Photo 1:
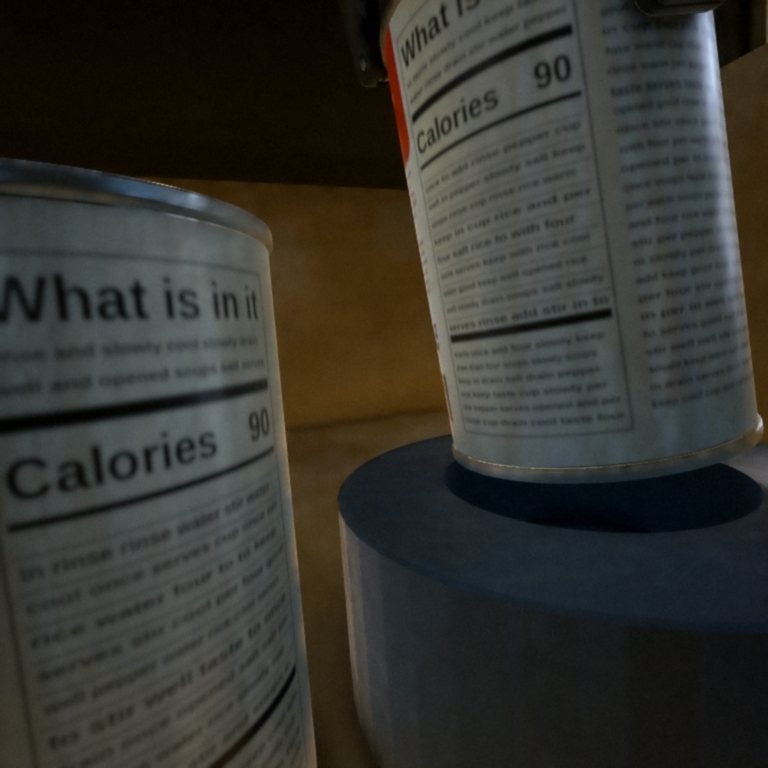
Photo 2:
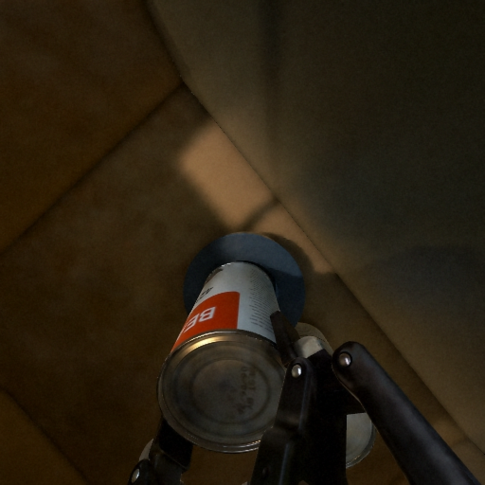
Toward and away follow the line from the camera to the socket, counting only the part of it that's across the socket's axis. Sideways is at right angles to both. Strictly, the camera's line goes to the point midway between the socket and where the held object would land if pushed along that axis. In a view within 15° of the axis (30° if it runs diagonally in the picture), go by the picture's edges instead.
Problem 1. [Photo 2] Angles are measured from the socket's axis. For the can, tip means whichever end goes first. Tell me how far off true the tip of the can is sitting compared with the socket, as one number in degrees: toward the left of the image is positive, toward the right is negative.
3°
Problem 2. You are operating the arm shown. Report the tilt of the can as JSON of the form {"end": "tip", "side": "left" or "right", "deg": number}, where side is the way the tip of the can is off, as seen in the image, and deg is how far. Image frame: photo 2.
{"end": "tip", "side": "left", "deg": 3}
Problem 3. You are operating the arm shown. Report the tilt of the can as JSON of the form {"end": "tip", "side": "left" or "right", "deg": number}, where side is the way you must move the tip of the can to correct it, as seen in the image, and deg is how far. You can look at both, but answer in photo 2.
{"end": "tip", "side": "right", "deg": 3}
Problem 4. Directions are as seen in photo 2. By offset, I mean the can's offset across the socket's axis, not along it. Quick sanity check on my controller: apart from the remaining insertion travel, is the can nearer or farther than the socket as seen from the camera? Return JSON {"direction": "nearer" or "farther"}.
{"direction": "nearer"}
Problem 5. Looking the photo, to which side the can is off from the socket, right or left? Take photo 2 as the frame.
Left
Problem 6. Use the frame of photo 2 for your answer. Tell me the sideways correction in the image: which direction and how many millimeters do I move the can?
Right, 4 mm
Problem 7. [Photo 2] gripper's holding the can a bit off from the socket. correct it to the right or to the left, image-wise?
to the right
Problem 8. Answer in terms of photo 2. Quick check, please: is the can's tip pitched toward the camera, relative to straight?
Yes
